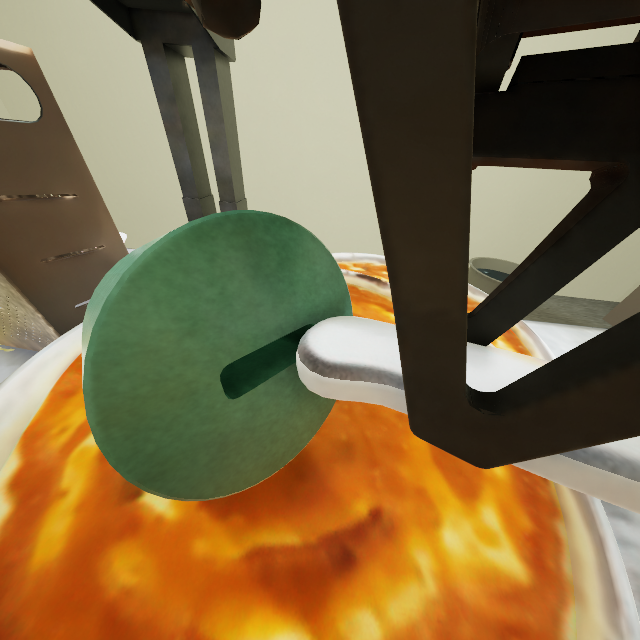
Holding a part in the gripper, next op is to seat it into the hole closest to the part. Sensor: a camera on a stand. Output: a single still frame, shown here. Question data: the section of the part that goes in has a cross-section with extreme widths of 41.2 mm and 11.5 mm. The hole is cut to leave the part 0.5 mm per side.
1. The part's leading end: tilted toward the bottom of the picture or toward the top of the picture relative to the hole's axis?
up
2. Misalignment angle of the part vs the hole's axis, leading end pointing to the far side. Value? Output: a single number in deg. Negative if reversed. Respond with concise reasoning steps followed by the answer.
Leading end at (309, 336)
20 mm back along its center line: (356, 353)
If it were straight, that would be at (351, 347)
The difference has a component of 8.7 px to the far side
At about 1.59 px/mm, that's 8.7 / 1.59 = 5.5 mm
Its back end leans asin(5.5 / 20) = 16° that way, so its leading end points to the near side
=> -16
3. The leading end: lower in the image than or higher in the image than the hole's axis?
higher
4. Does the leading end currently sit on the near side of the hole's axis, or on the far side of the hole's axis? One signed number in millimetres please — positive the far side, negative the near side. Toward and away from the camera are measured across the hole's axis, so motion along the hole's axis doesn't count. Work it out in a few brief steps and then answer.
Leading end at (309, 336), hole at (278, 355)
Gap along the axis ≈ 2.7 mm
Pushed straight in, it lands at (304, 335)
Its miss has a component of 17.6 px to the far side
Scale that way ≈ 1.95 px/mm
Offset = 17.6 / 1.95 = 9.0 mm
=> 9.0
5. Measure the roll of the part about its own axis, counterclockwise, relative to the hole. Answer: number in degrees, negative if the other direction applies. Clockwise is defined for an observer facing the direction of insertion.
1
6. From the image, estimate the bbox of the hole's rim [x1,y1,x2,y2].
[220, 323, 319, 399]
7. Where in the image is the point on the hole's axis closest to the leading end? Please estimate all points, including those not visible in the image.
(283, 357)
